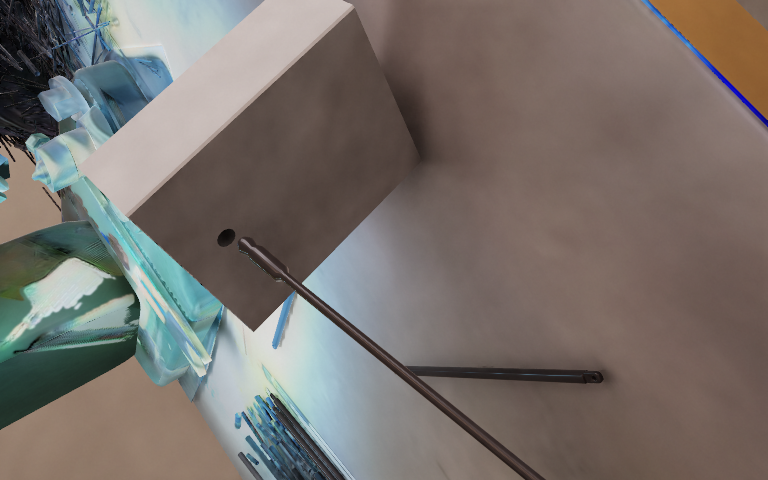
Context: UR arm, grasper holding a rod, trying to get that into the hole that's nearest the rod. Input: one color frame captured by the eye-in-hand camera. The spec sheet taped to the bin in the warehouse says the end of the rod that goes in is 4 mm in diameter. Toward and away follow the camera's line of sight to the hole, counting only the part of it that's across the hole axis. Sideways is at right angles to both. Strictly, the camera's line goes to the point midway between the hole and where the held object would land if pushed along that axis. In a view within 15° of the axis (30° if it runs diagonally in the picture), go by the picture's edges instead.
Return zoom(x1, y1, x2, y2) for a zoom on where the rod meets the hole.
zoom(160, 160, 380, 380)
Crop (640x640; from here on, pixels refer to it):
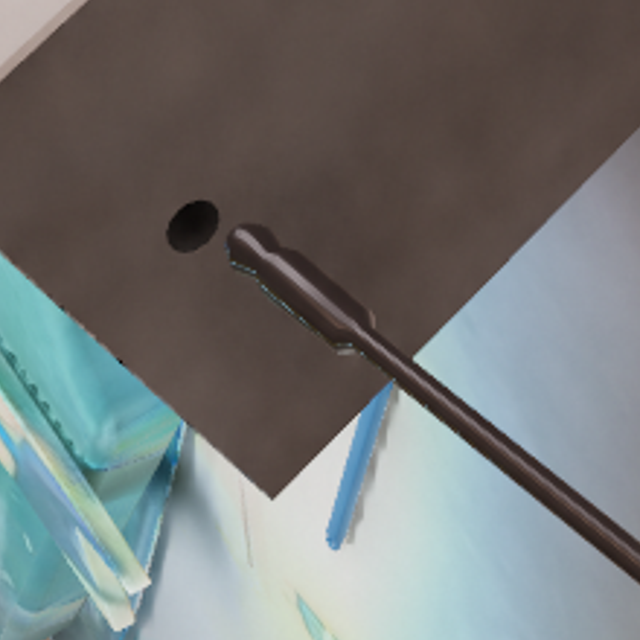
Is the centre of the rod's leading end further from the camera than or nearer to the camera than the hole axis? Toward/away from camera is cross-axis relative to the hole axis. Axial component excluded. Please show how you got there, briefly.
Leading end at x=238, y=237, hole at x=193, y=226
Gap along the axis ≈ 12.5 mm
Pushed straight in, it lands at x=147, y=158
Its miss has a component of 80.2 px nearer to the camera
Scale that way ≈ 9.76 px/mm
Offset = 80.2 / 9.76 = 8.2 mm
So: Nearer
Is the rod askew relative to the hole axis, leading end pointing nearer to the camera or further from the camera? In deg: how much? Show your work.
Leading end at x=238, y=237
30 mm back along its center line: x=516, y=463
If it were straight, that would be at x=500, y=467
The difference has a component of 9.8 px further from the camera
At about 9.11 px/mm, that's 9.8 / 9.11 = 1.1 mm
Its back end leans asin(1.1 / 30) = 2° that way, so its leading end points nearer to the camera
So: Nearer, 2°
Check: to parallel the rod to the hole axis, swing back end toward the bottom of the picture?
Yes
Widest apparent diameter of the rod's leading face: 52 px
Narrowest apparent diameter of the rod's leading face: 35 px
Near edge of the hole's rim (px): x=176, y=211
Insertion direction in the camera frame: [-0.66, -0.47, 0.58]
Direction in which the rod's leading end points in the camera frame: [-0.69, -0.47, 0.55]
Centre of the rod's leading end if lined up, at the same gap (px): x=282, y=306
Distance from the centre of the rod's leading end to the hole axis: 8.4 mm
